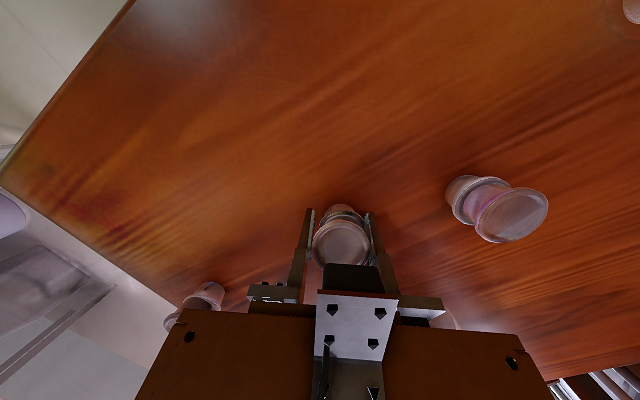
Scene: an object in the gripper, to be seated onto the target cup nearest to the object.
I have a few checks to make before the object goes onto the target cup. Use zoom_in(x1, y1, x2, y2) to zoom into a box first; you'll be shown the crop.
zoom_in(290, 190, 390, 290)
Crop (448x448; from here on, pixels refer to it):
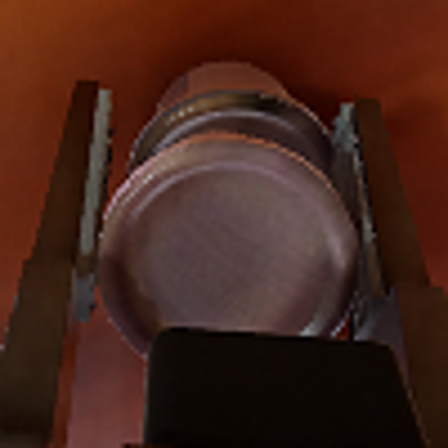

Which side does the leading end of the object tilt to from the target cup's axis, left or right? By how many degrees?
1.5° left

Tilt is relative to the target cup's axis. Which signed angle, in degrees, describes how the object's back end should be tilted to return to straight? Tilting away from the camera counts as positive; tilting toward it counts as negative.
+15.4°

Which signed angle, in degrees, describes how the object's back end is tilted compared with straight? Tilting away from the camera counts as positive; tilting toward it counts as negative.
-15.4°

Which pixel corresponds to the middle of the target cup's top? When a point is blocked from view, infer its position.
(234, 190)

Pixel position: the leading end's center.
(217, 208)

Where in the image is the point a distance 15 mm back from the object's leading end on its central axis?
(223, 242)

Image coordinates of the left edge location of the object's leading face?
(136, 217)

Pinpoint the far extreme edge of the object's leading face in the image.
(227, 283)

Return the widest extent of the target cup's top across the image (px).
216

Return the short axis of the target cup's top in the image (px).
176

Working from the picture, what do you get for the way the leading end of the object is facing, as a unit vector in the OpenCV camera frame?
[0.04, -0.18, 0.98]

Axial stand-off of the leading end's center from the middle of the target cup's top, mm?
5.2 mm

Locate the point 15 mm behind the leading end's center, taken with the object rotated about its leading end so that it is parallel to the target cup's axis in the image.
(223, 263)

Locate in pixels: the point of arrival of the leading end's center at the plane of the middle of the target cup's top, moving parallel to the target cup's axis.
(216, 191)

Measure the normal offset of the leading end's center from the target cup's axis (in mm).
3.5
